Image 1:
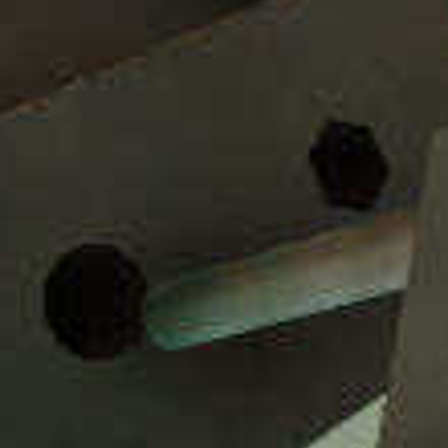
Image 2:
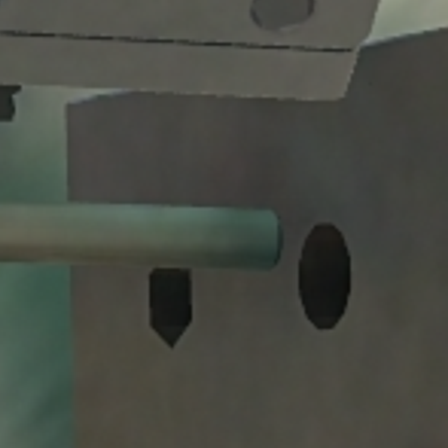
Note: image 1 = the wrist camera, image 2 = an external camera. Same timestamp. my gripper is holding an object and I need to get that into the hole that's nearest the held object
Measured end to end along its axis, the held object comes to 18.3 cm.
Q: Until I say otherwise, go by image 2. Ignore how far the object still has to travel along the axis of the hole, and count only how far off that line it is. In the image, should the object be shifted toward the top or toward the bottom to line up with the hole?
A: Toward the bottom

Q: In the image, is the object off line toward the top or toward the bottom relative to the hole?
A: Toward the top

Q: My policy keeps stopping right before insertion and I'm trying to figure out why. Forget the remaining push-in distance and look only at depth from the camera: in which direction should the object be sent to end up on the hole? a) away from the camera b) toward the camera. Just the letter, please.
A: b

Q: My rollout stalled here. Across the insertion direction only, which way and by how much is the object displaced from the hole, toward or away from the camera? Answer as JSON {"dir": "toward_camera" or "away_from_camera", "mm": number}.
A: {"dir": "away_from_camera", "mm": 3.5}

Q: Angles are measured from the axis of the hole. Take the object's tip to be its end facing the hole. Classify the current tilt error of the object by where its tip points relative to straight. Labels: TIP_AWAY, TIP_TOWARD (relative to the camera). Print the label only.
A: TIP_TOWARD
